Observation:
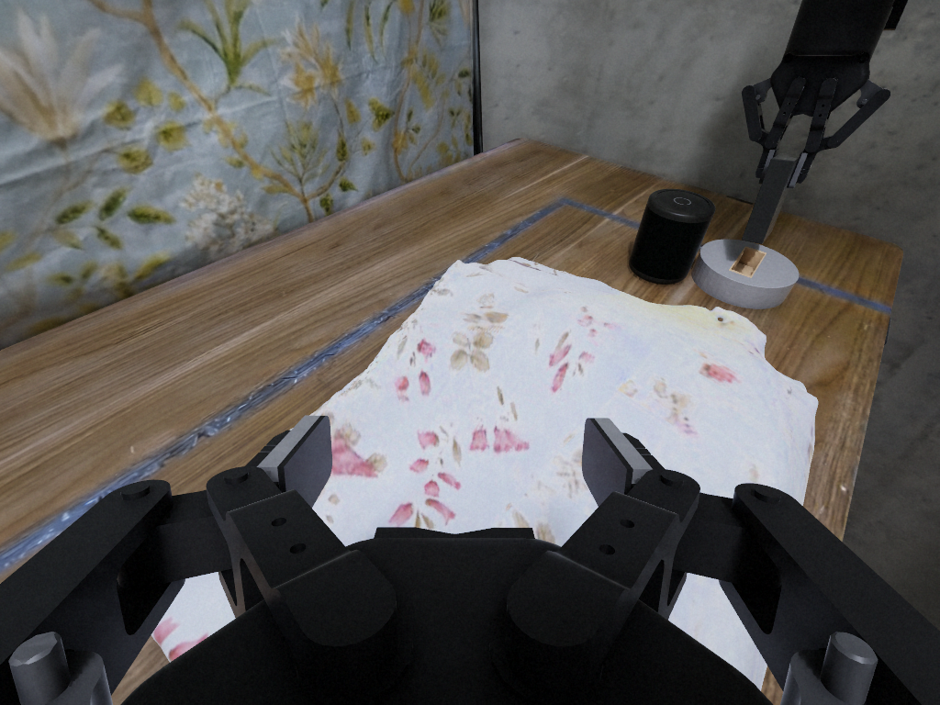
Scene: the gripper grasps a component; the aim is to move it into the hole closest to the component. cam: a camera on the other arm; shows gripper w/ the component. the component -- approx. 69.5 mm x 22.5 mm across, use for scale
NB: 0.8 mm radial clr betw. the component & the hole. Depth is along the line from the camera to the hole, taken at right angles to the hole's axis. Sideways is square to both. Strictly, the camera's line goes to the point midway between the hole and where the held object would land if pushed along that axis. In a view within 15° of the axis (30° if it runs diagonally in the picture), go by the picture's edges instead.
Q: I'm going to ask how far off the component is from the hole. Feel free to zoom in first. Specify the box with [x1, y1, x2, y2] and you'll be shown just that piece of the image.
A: [660, 120, 880, 340]
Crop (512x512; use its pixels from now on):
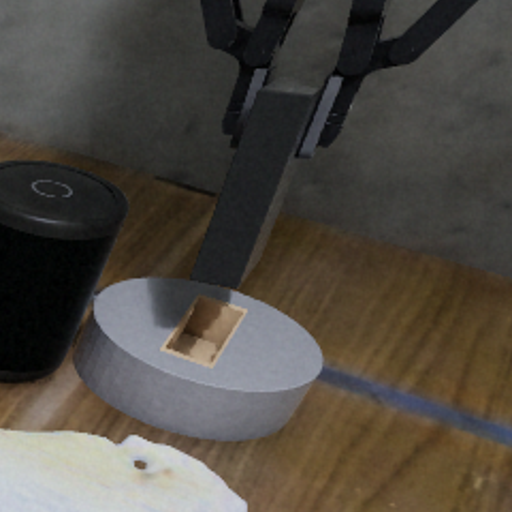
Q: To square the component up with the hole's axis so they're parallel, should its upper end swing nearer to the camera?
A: yes
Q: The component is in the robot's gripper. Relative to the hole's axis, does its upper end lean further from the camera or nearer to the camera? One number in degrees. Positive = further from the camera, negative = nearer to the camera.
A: 10
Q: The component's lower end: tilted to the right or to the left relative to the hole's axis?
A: right
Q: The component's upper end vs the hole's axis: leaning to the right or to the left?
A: left
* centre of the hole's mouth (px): x=205, y=329
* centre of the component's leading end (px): x=225, y=270
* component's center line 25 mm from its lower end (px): x=243, y=223
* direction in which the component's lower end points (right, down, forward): [-0.03, 0.85, 0.53]
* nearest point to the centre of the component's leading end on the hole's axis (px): x=236, y=271
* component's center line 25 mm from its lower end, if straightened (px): x=248, y=227
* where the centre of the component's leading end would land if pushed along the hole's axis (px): x=194, y=328
